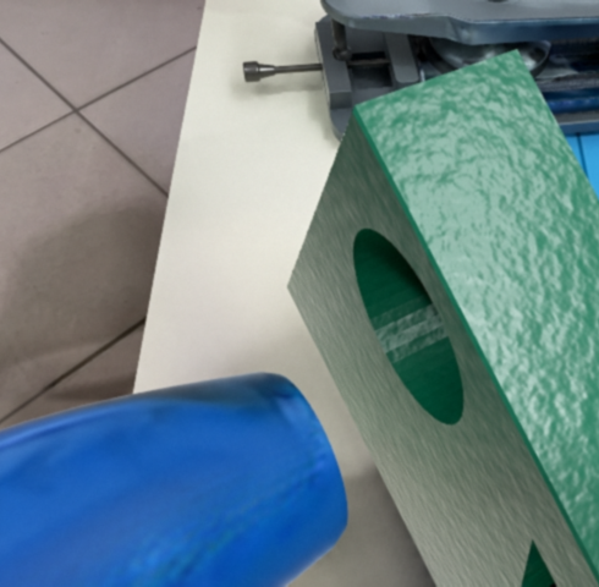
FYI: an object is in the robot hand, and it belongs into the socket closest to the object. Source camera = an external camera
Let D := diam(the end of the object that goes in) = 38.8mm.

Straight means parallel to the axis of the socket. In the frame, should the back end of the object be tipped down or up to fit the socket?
down
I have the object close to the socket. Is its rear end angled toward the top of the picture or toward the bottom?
Top
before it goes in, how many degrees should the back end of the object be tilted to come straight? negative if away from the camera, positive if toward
-10°
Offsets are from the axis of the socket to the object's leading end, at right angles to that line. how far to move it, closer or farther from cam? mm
farther, 8 mm
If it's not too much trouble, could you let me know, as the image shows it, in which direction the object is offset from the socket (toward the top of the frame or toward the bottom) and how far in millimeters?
Toward the bottom of the frame, 12 mm
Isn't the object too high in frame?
No
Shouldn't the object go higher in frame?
Yes
